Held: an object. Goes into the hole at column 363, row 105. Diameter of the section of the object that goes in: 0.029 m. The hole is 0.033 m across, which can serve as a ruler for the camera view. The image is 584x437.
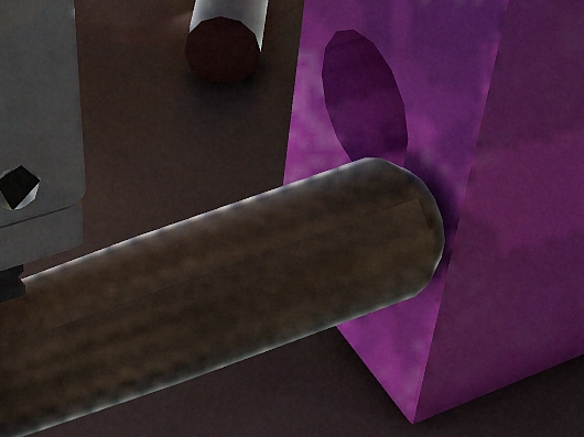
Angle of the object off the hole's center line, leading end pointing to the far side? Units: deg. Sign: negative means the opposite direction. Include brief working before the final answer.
If it were straight, the object would be seen about 61° from end-on
It's seen about 60° from end-on
Its back end leans 61 - 60 = 1° to the near side, so its leading end points to the far side
Answer: 1
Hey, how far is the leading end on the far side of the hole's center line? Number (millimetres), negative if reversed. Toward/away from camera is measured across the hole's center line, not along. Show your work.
Leading end at x=415, y=217, hole at x=363, y=105
Gap along the axis ≈ 3.7 mm
Pushed straight in, it lands at x=430, y=212
Its miss has a component of 30.1 px to the near side
Scale that way ≈ 2.39 px/mm
Offset = 30.1 / 2.39 = 12.6 mm
Answer: -12.6
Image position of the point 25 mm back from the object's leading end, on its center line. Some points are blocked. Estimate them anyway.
x=307, y=256
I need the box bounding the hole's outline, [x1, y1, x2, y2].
[321, 29, 407, 180]
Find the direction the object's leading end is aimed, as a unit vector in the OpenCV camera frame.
[0.87, -0.29, 0.40]
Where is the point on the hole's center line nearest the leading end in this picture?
x=348, y=110
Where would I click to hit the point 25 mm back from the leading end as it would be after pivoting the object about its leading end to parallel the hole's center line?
x=307, y=255
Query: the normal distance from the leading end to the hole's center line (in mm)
27.9 mm
